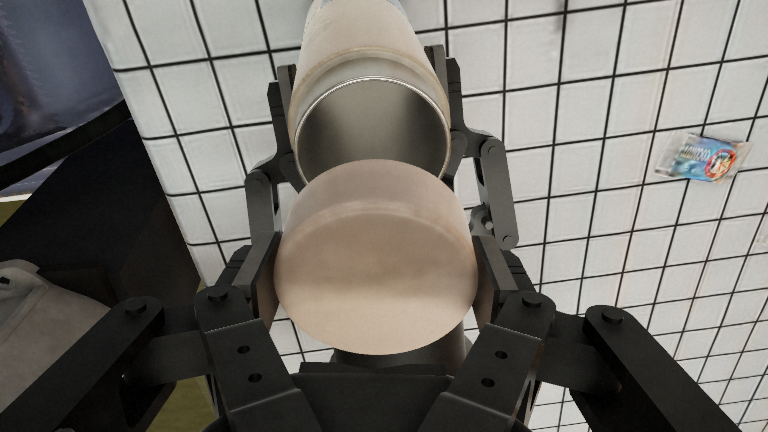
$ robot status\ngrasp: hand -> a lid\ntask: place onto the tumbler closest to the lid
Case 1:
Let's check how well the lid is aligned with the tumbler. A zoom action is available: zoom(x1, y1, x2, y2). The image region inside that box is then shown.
zoom(220, 0, 590, 370)
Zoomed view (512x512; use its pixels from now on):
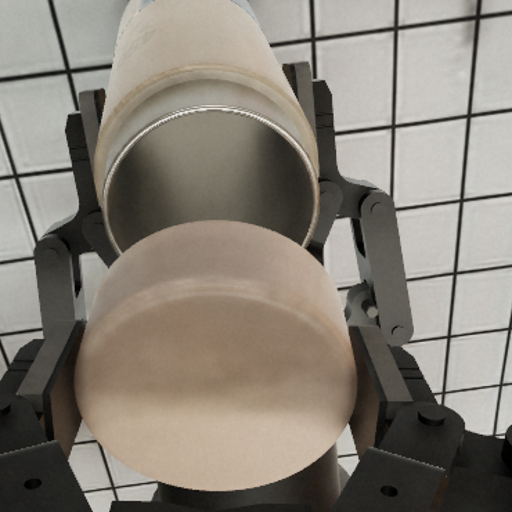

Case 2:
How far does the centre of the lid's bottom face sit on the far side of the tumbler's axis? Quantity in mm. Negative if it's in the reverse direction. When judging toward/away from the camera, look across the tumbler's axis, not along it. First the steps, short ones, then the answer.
Leading end at (217, 330), tumbler at (212, 212)
Gap along the axis ≈ 18.9 mm
Pushed straight on, it lands at (212, 289)
Its miss has a component of 76.2 px to the far side
Scale that way ≈ 3.23 px/mm
Offset = 76.2 / 3.23 = 23.6 mm
=> 23.6

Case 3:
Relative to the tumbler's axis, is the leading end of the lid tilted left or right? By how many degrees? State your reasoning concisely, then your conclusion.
Leading end at (217, 330)
20 mm back along its center line: (216, 383)
If it were straight, that would be at (223, 382)
The difference has a component of 7.7 px left
At about 4.35 px/mm, that's 7.7 / 4.35 = 1.8 mm
Its tail end leans asin(1.8 / 20) = 5° that way, so its leading end points right
=> 5° right
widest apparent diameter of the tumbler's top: 221 px
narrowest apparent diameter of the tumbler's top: 198 px
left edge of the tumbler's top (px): (102, 225)
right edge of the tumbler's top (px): (321, 198)
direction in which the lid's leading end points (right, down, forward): [0.01, -0.57, 0.82]
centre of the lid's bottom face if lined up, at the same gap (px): (217, 249)
